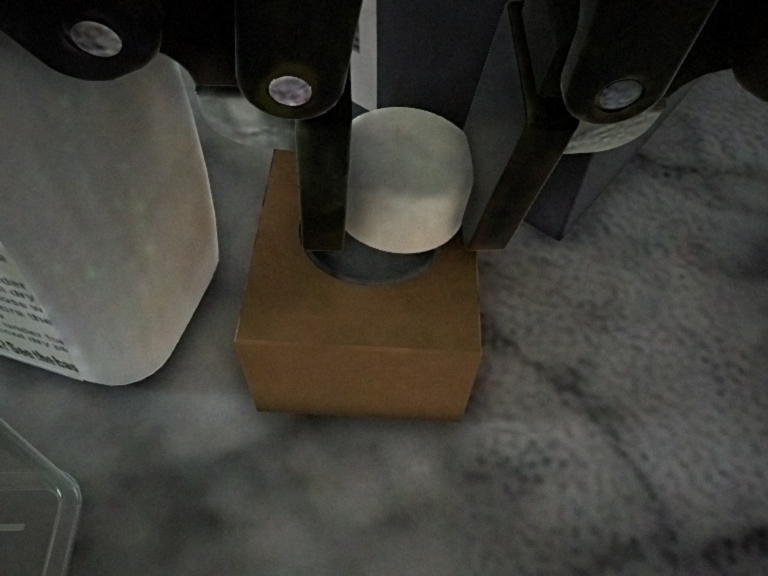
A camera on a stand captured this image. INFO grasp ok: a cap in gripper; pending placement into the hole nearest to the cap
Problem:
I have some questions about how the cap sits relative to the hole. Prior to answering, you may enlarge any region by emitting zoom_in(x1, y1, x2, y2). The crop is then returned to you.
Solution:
zoom_in(220, 60, 560, 400)
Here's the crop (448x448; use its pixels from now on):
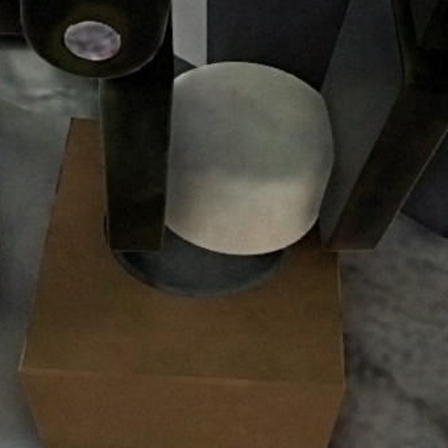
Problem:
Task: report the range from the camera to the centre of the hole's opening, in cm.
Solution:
12.1 cm
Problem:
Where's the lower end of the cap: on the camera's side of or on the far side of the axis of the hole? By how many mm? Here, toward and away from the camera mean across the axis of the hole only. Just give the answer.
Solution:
far side, 2.3 mm
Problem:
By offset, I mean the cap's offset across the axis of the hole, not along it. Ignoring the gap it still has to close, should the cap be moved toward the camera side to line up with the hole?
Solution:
Yes
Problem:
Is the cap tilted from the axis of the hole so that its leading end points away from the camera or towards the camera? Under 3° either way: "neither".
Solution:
neither
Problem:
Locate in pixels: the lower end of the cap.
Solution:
x=234, y=190
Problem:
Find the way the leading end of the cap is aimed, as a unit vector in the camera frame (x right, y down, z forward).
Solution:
[-0.11, 0.57, 0.81]
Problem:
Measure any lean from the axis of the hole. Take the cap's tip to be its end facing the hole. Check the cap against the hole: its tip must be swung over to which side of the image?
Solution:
Right
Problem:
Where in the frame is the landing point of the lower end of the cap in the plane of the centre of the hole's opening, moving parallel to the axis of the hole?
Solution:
x=233, y=211
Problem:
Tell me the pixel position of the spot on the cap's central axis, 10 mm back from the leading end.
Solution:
x=244, y=138
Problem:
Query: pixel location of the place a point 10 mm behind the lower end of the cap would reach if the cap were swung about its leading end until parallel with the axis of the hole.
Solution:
x=237, y=139
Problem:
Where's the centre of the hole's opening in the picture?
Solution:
x=201, y=222
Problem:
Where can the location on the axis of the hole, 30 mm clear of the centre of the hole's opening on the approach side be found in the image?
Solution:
x=203, y=55
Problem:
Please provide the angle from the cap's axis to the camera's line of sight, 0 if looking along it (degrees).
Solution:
43.3°
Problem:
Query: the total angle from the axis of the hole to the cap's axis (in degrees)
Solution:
4.9°
